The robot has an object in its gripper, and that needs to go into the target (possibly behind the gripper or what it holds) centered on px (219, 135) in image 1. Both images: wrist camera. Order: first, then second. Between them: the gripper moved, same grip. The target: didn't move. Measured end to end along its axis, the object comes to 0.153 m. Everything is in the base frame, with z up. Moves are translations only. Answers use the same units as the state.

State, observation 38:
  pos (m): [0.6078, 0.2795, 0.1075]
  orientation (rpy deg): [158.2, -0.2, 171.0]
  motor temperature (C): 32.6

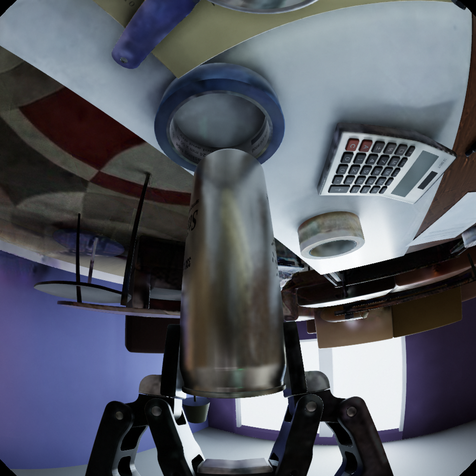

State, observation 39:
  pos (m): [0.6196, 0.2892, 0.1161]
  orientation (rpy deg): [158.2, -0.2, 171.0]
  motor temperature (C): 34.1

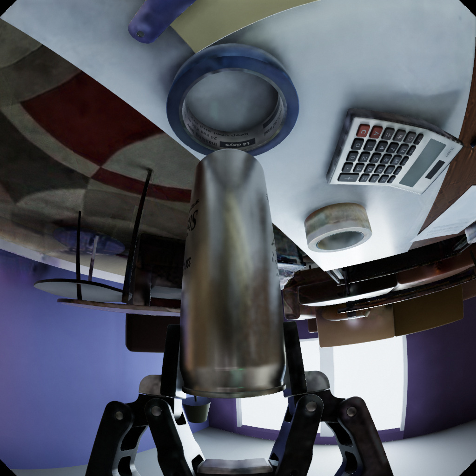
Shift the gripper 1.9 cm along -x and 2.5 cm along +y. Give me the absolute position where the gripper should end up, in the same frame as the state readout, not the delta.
[0.6006, 0.3142, 0.1161]
